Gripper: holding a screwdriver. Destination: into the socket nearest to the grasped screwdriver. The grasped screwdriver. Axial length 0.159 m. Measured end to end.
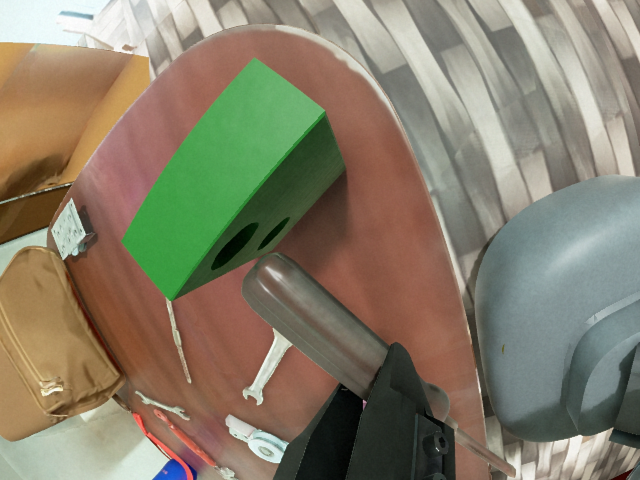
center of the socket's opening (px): [235, 246]
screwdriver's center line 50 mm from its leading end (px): [369, 367]
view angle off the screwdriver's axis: 83°
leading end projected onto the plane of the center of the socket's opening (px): [234, 246]
